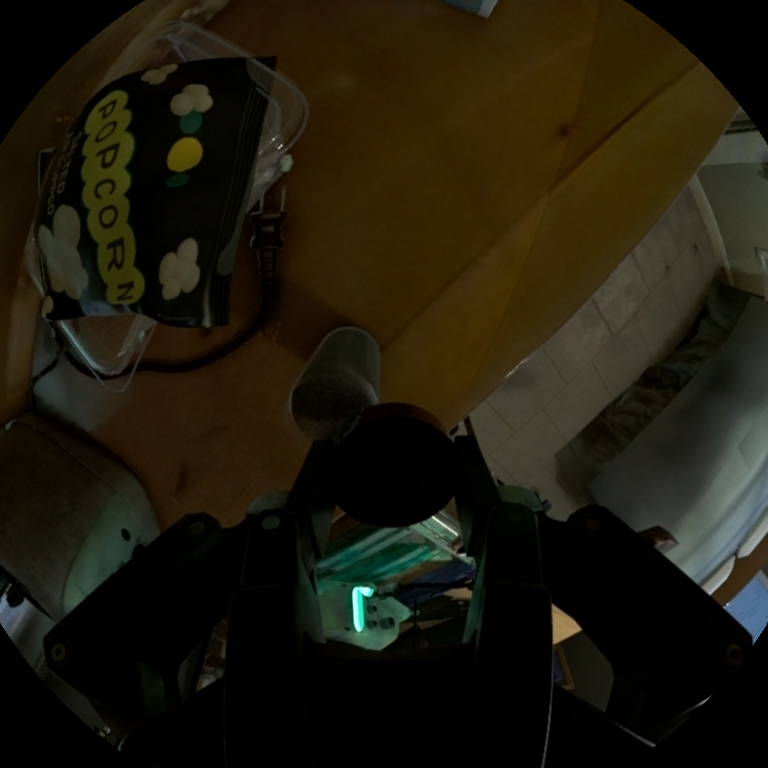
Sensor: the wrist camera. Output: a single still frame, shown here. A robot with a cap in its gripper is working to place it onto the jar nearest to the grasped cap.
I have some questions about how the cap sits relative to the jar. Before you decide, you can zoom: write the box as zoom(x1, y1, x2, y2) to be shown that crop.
zoom(210, 250, 550, 590)
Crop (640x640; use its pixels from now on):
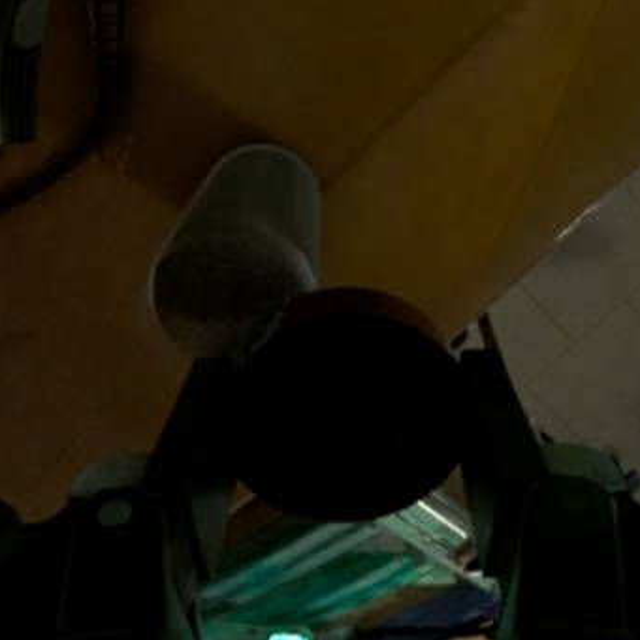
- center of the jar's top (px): (230, 305)
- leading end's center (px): (343, 394)
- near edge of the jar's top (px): (235, 231)
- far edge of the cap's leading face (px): (327, 482)
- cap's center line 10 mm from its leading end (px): (346, 424)
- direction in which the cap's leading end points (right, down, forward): [-0.04, -0.31, 0.95]
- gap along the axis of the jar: 2.91 cm
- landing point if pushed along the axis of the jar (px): (339, 320)

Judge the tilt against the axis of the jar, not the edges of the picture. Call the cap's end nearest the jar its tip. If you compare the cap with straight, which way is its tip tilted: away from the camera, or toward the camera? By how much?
Away from the camera, 4 degrees

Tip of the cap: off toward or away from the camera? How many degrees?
Away, 4°

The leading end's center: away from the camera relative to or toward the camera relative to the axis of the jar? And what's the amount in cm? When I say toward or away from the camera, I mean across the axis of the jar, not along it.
away, 0.03 cm
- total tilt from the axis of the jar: 5°
